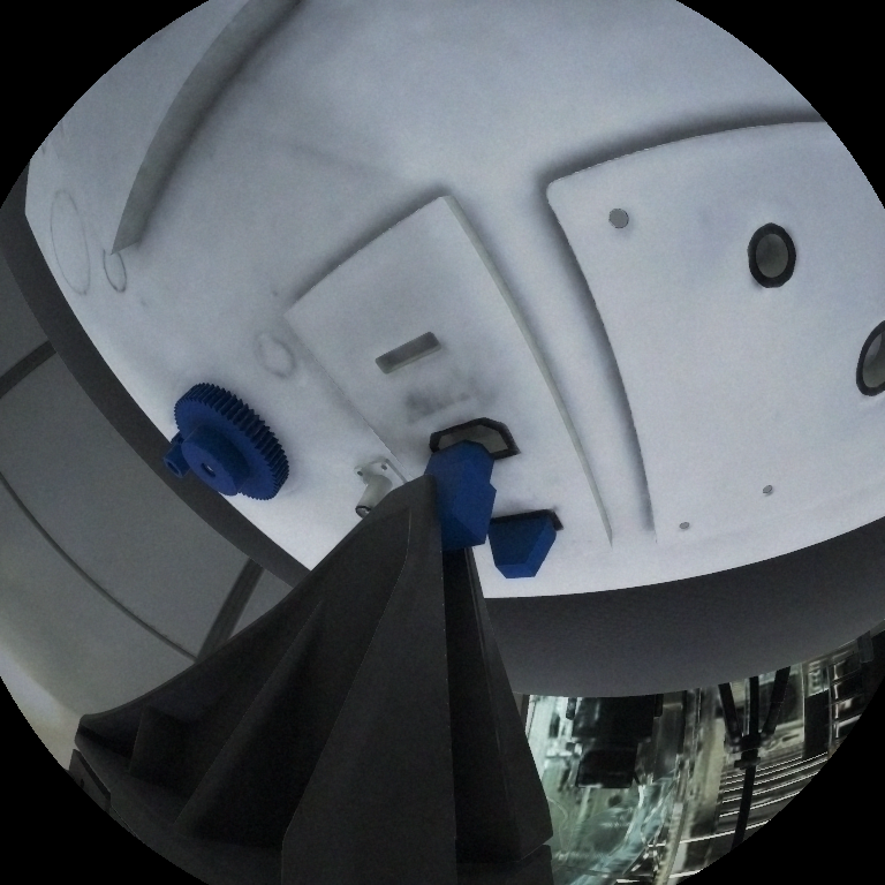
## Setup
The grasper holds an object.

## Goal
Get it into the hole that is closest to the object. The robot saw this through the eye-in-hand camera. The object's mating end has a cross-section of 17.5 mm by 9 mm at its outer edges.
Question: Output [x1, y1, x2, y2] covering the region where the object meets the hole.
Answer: [380, 400, 520, 540]
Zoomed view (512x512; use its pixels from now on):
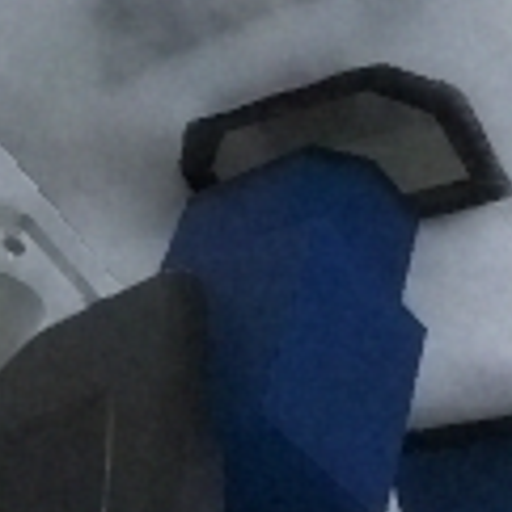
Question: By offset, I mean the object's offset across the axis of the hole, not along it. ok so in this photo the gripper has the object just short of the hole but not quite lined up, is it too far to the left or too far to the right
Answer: too far to the left
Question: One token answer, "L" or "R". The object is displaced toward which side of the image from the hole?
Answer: L
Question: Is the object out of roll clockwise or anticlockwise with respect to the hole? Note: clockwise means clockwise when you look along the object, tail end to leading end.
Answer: anticlockwise
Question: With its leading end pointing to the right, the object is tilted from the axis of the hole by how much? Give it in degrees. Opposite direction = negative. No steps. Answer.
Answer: 0
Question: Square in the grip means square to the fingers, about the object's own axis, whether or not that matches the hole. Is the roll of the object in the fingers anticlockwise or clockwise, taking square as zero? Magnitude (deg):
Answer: anticlockwise, 10°
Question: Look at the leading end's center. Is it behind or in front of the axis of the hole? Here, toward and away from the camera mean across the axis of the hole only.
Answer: behind
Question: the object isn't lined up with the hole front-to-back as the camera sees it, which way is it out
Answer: back, away from the camera
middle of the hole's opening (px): (327, 163)
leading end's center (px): (286, 211)
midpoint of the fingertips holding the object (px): (172, 384)
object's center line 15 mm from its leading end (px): (232, 374)
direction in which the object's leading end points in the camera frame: [0.26, -0.67, 0.70]
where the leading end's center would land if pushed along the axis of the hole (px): (294, 188)
